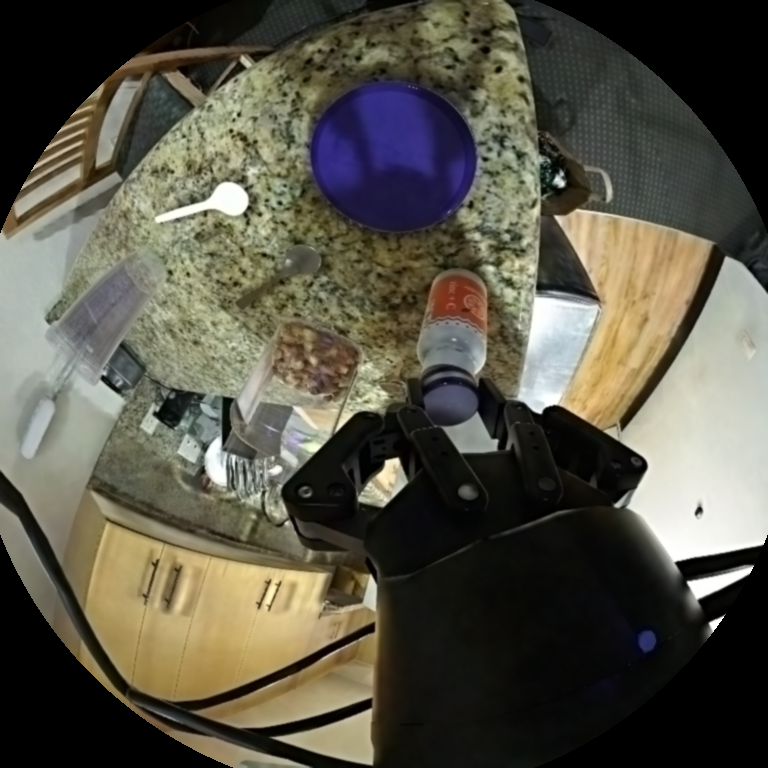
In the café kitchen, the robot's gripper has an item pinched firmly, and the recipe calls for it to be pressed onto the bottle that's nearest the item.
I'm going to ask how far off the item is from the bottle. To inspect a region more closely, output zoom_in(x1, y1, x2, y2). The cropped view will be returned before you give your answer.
zoom_in(380, 330, 480, 430)
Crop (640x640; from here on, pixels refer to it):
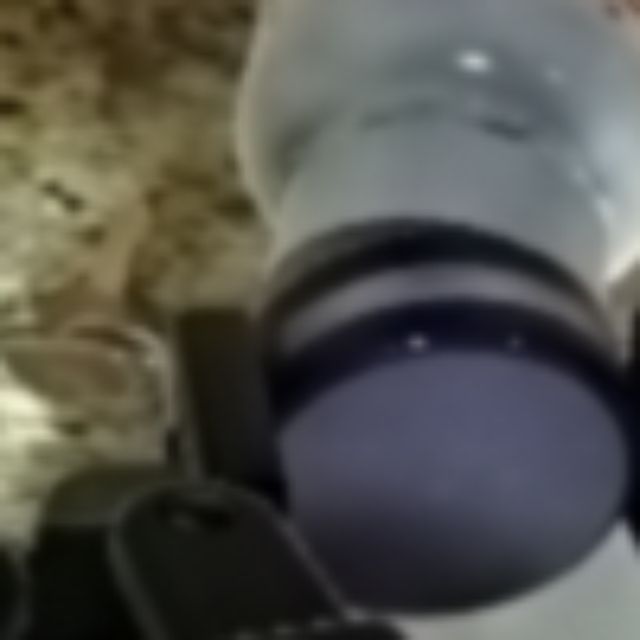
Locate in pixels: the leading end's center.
(423, 385)
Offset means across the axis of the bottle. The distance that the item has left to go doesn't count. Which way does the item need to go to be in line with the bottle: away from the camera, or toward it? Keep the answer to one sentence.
It needs to go away from the camera.
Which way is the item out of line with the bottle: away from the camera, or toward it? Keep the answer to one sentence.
It is out of line toward the camera.
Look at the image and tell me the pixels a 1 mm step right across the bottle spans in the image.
9.6
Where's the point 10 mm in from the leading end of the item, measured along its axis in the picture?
(436, 457)
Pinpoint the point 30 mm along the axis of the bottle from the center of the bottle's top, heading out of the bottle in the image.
(387, 584)
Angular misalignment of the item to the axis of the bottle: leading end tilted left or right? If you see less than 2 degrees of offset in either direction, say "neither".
Left
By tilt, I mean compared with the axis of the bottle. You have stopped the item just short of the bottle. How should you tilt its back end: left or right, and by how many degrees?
Left, 13°
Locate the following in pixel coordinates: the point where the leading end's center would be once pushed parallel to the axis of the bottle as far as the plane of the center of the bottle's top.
(434, 318)
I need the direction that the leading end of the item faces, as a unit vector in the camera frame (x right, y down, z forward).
[0.04, -0.67, 0.74]
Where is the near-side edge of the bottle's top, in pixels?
(446, 220)
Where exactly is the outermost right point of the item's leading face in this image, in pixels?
(614, 386)
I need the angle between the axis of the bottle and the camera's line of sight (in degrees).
54
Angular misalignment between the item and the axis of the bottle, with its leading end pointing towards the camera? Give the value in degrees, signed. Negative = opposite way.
-13
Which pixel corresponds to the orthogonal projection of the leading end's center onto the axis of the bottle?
(419, 398)
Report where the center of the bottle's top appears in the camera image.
(429, 331)
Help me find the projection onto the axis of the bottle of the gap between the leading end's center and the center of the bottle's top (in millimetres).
8.5
